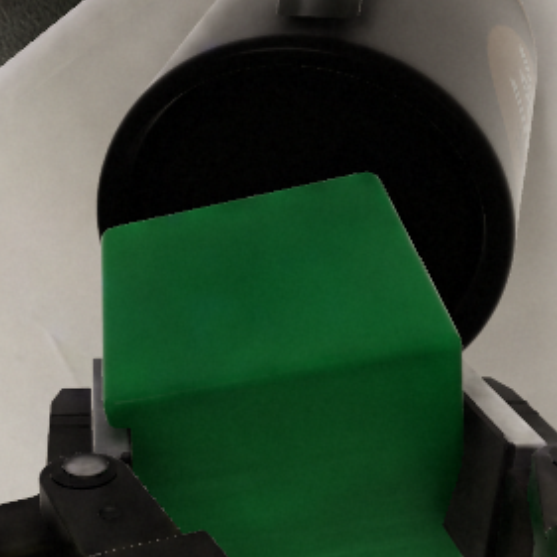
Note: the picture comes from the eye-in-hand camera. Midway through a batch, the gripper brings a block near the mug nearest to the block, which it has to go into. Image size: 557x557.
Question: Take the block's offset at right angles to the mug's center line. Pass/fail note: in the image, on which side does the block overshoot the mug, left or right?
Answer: Left
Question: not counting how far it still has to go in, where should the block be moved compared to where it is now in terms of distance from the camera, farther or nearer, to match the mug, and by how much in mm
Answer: nearer, 1.1 mm
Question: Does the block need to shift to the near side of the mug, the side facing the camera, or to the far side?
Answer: near
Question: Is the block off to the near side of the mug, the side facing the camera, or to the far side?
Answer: far
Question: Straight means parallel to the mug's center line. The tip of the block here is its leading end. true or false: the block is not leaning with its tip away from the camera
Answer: false
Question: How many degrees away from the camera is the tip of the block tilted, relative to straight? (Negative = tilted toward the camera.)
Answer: 5°
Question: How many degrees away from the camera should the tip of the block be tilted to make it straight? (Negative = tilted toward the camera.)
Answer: -5°
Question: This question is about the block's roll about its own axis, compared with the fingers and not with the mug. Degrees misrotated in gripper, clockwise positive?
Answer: -12°
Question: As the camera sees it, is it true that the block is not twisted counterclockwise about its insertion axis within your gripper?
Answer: No
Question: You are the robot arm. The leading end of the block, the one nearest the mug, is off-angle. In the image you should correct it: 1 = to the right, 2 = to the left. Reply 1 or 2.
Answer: 1
